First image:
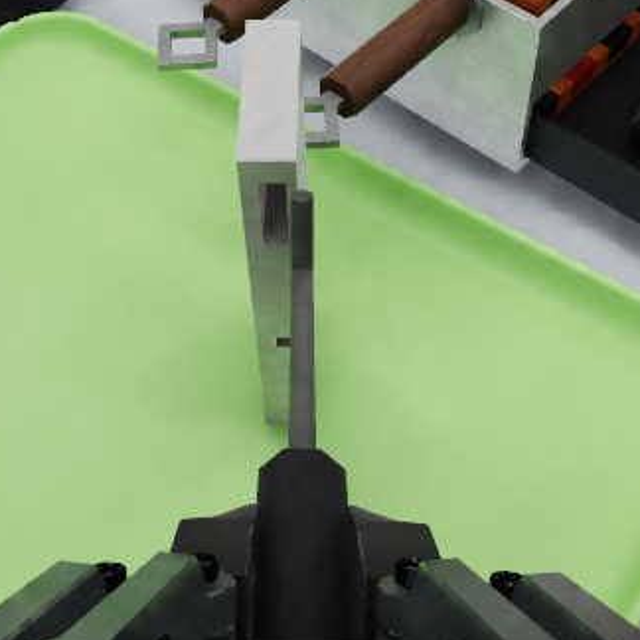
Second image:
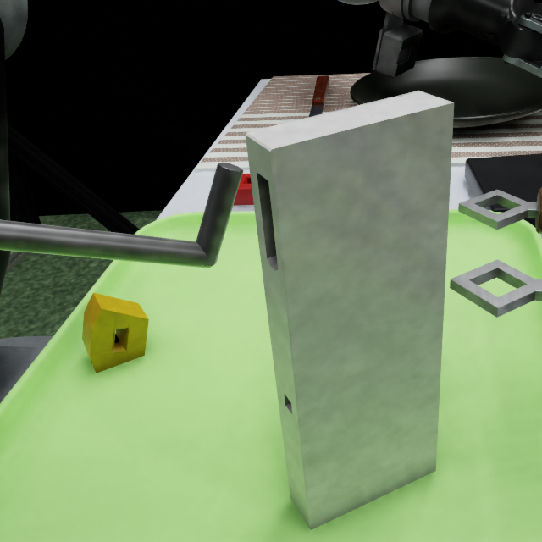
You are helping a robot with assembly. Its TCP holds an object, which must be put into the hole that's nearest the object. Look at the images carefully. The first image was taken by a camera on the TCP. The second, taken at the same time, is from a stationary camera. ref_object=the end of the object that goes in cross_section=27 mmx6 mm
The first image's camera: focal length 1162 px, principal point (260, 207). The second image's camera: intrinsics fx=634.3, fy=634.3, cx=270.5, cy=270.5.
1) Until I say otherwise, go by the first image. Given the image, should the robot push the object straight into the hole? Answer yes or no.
No. Swing the object's tail end 25° away from the camera, pivoting on its leading end. Shift the object 8 mm left and 10 mm away from the camera. Then slide it straight in.
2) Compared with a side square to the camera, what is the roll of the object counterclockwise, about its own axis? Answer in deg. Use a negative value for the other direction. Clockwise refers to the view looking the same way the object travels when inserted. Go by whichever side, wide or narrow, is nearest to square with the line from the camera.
0
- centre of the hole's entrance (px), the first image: (274, 215)
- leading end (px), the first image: (302, 234)
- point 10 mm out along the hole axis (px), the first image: (273, 243)
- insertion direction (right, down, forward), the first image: [0.04, -0.77, 0.63]
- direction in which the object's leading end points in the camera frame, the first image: [0.03, -0.44, 0.90]
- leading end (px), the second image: (226, 218)
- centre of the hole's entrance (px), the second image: (267, 224)
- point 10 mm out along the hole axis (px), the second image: (234, 234)
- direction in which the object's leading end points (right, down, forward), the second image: [0.85, 0.08, 0.52]
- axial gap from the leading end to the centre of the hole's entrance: 14 mm
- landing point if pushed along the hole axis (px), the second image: (277, 204)
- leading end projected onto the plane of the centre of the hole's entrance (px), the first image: (303, 194)
